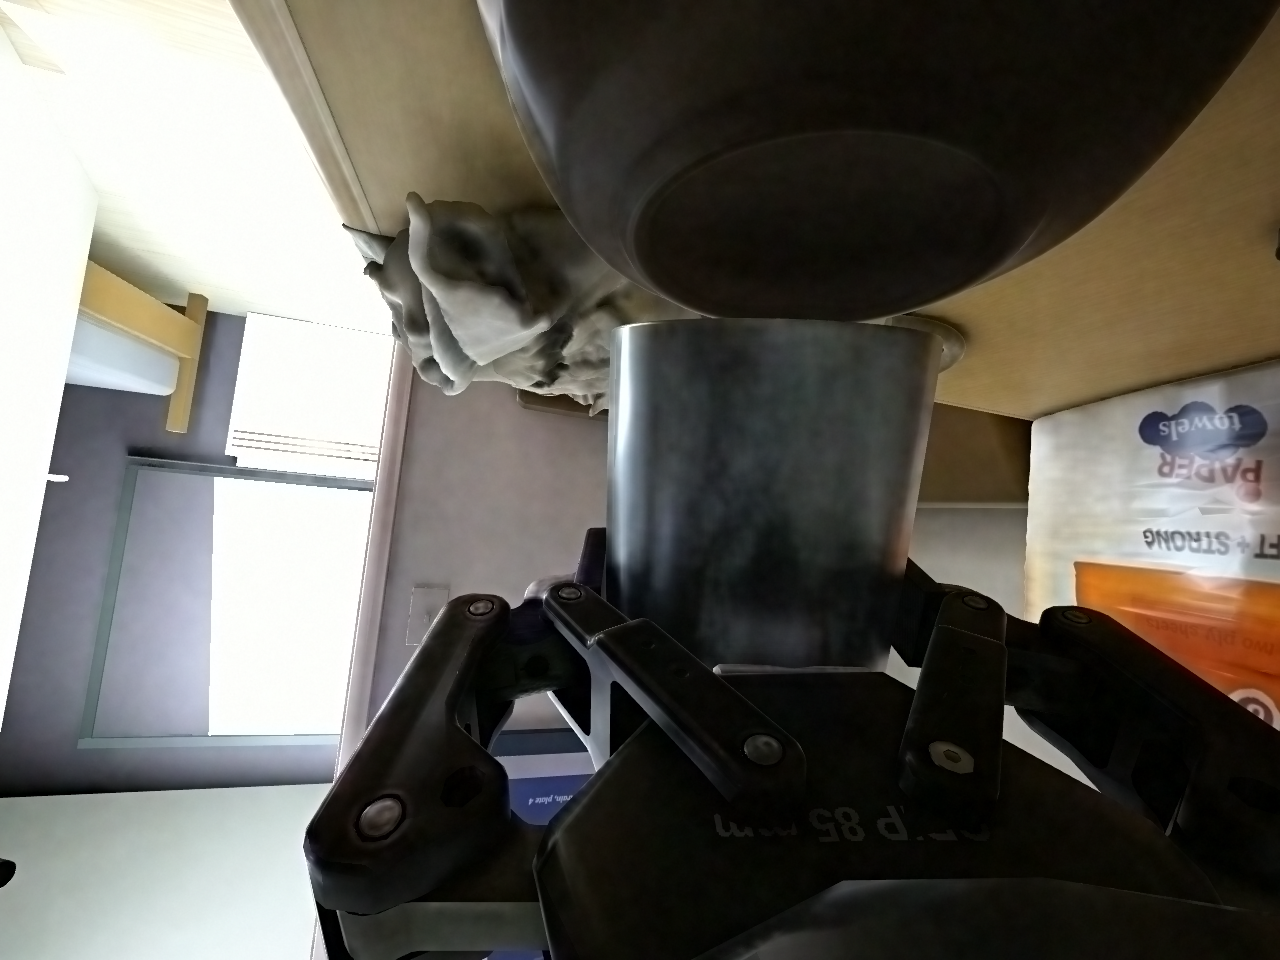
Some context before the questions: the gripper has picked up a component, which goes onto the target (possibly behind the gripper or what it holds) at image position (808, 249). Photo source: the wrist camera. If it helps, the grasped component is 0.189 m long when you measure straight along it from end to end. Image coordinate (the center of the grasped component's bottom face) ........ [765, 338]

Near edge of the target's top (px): [825, 123]
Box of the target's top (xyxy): [647, 126, 1005, 315]
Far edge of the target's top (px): [799, 316]
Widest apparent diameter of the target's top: 359 px
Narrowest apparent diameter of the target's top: 185 px
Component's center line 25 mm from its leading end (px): [757, 434]
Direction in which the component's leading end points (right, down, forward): [0.05, -0.98, -0.19]
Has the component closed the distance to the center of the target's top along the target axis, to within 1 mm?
No
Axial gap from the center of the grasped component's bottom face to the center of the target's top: 30.7 mm
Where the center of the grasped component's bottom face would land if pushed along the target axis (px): [774, 225]
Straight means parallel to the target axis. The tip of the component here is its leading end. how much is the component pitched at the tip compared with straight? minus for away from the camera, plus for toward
+15°
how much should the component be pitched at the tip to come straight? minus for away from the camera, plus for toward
-15°
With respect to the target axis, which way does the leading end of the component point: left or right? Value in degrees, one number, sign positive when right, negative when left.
1
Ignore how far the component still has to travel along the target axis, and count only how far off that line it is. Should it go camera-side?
No.
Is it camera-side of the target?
Yes.
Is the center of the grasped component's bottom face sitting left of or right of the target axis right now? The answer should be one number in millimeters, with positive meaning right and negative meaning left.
-9.3
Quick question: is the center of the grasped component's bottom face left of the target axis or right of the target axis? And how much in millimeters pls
9.3 mm left
